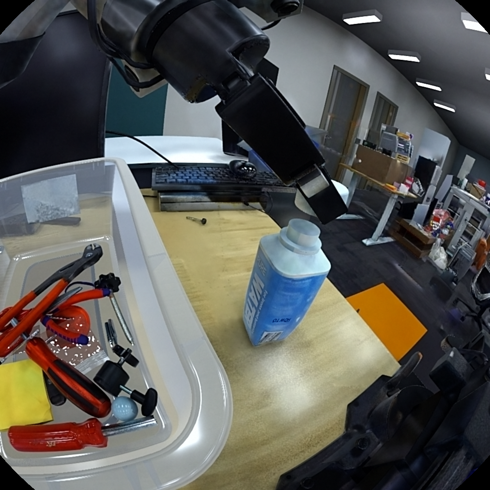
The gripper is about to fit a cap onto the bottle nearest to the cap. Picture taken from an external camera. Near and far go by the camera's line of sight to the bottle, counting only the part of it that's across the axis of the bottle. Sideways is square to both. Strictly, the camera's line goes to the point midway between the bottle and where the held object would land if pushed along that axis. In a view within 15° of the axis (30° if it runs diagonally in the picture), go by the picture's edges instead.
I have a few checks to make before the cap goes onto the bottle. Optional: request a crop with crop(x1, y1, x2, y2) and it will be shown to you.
crop(270, 160, 370, 260)
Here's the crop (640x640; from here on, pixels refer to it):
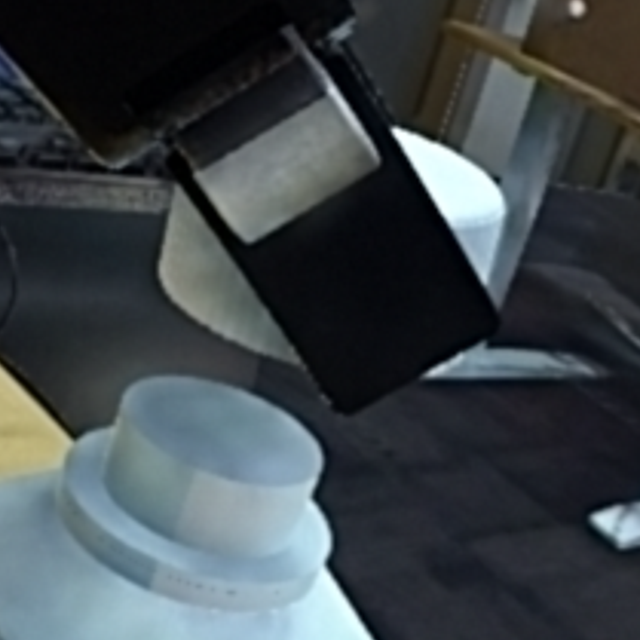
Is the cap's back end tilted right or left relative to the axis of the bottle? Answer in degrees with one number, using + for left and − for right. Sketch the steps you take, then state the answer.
Leading end at (314, 303)
10 mm back along its center line: (331, 231)
If it were straight, that would be at (338, 232)
The difference has a component of 7.0 px left
At about 8.01 px/mm, that's 7.0 / 8.01 = 0.9 mm
Its back end leans asin(0.9 / 10) = 5° that way, so its leading end points right
Answer: 5
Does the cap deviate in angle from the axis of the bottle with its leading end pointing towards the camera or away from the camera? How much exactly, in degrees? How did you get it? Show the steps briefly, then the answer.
Leading end at (314, 303)
10 mm back along its center line: (331, 231)
If it were straight, that would be at (338, 232)
The difference has a component of 1.0 px towards the camera
At about 2.2 px/mm, that's 1.0 / 2.2 = 0.5 mm
Its back end leans asin(0.5 / 10) = 3° that way, so its leading end points away from the camera
Answer: 3 deg away
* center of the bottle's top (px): (224, 428)
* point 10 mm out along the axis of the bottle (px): (247, 362)
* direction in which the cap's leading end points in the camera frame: [-0.08, 0.82, 0.57]
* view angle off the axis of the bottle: 65 deg
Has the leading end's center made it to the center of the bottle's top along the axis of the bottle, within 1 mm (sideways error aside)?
no
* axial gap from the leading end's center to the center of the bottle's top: 20.3 mm
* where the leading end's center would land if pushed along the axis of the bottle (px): (265, 439)
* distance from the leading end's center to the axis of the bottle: 5.8 mm
